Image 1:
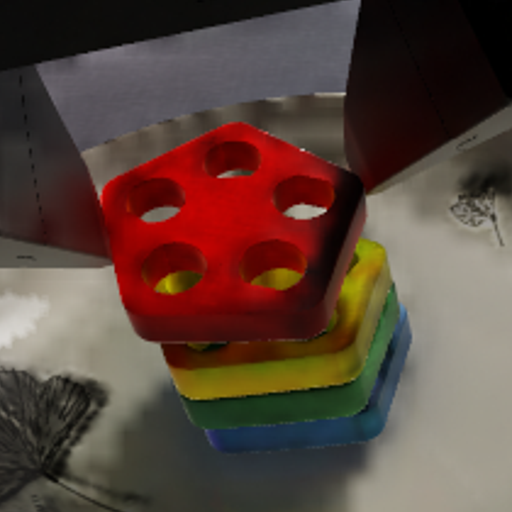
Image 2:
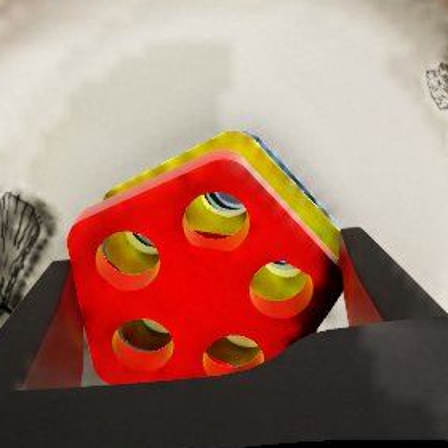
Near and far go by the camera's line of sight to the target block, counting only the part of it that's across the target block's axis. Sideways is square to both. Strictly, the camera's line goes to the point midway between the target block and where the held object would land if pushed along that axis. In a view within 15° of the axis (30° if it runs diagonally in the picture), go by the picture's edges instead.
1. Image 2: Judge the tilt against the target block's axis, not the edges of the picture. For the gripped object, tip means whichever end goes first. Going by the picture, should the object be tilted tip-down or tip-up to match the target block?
tip-down

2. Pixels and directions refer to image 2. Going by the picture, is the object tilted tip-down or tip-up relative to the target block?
tip-up

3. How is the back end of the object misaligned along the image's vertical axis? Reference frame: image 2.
Tilted down

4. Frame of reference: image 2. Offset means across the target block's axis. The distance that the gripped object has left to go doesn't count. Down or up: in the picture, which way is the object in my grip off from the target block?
down

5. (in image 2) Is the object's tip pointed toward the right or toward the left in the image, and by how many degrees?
Toward the left, 1.7°

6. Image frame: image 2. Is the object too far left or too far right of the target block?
left

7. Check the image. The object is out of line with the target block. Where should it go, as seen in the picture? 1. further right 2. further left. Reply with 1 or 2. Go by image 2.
1
